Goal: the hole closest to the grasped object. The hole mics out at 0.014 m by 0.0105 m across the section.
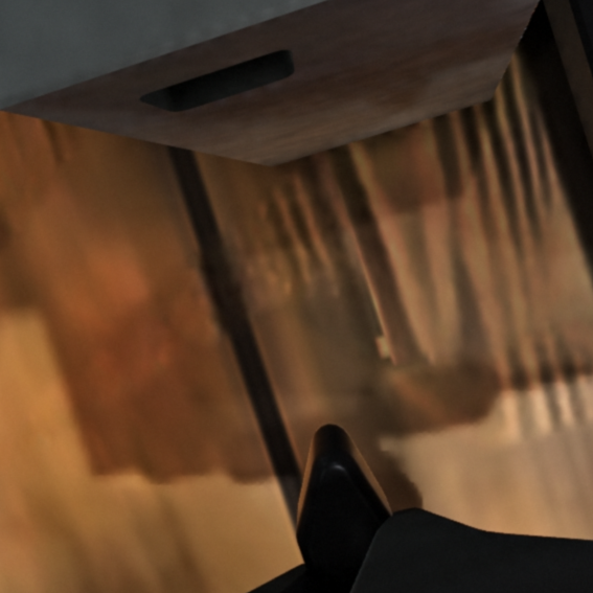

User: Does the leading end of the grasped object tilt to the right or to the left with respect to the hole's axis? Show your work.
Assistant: Leading end at (325, 433)
10 mm back along its center line: (348, 530)
If it were straight, that would be at (356, 535)
The difference has a component of 6.5 px to the left
At about 10.89 px/mm, that's 6.5 / 10.89 = 0.6 mm
Its back end leans asin(0.6 / 10) = 3° that way, so its leading end points to the right
Answer: right
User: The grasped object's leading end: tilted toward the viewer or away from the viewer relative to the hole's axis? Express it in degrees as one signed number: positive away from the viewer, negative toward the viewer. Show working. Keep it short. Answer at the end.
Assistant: Leading end at (325, 433)
10 mm back along its center line: (348, 530)
If it were straight, that would be at (356, 535)
The difference has a component of 5.7 px away from the viewer
At about 4.32 px/mm, that's 5.7 / 4.32 = 1.3 mm
Its back end leans asin(1.3 / 10) = 7° that way, so its leading end points toward the viewer
Answer: -7
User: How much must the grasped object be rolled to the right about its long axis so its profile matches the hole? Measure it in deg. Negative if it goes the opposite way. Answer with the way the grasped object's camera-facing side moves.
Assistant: -4
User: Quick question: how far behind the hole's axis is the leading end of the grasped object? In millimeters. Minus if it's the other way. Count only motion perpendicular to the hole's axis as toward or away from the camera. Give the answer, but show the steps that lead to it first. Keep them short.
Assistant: Leading end at (325, 433), hole at (226, 83)
Gap along the axis ≈ 32.4 mm
Pushed straight in, it lands at (217, 74)
Its miss has a component of 11.6 px toward the viewer
Scale that way ≈ 2.79 px/mm
Offset = 11.6 / 2.79 = 4.2 mm
Answer: -4.2
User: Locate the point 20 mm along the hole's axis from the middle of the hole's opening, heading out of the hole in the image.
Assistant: (290, 297)
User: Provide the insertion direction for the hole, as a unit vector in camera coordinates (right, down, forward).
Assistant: [-0.27, -0.95, -0.13]
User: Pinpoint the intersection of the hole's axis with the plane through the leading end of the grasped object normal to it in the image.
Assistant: (328, 421)
